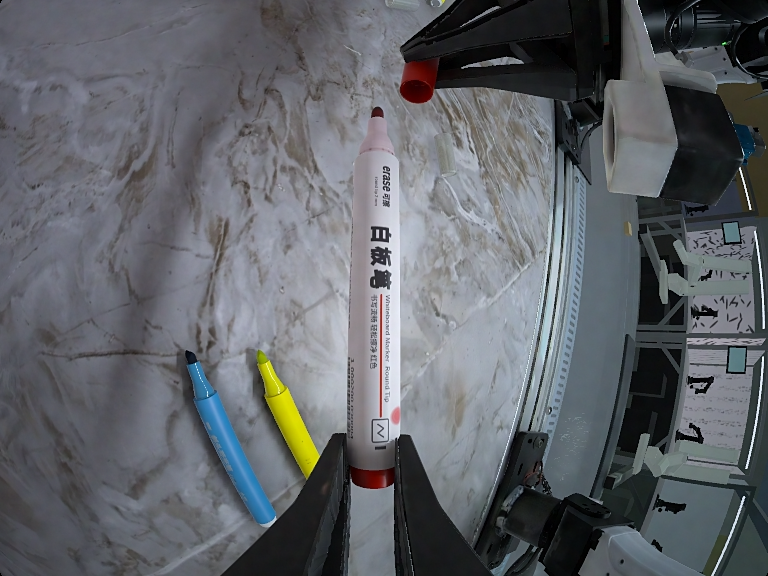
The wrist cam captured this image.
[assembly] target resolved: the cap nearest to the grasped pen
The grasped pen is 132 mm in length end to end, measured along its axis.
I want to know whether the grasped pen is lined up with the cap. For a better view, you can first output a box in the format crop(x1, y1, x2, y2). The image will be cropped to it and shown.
crop(310, 0, 500, 190)
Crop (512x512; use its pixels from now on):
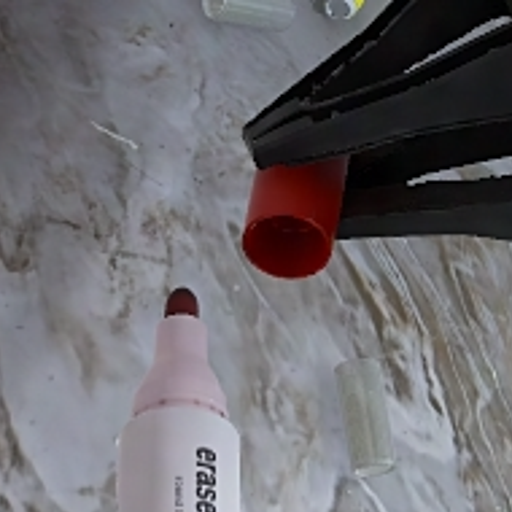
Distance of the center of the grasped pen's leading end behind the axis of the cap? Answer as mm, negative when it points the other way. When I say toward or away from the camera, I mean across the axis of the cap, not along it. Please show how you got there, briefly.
Leading end at (182, 289), cap at (286, 246)
Gap along the axis ≈ 26.2 mm
Pushed straight in, it lands at (210, 188)
Its miss has a component of 41.1 px toward the viewer
Scale that way ≈ 4.5 px/mm
Offset = 41.1 / 4.5 = 9.1 mm
Answer: -9.1
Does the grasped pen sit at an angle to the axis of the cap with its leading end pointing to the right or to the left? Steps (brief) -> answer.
Leading end at (182, 289)
30 mm back along its center line: (178, 461)
If it were straight, that would be at (140, 445)
The difference has a component of 39.7 px to the right
At about 7.9 px/mm, that's 39.7 / 7.9 = 5.0 mm
Its back end leans asin(5.0 / 30) = 10° that way, so its leading end points to the left
Answer: left
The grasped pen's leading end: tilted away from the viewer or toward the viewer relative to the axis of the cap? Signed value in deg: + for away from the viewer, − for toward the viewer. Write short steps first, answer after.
If it were straight, the grasped pen would be seen about 43° from end-on
It's seen about 48° from end-on
Its back end leans 48 - 43 = 5° away from the viewer, so its leading end points toward the viewer
Answer: -5
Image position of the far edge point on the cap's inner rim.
(279, 274)
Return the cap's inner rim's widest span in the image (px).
79 px
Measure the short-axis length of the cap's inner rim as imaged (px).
58 px
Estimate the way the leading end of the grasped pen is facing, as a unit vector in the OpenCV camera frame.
[0.01, -0.98, 0.18]
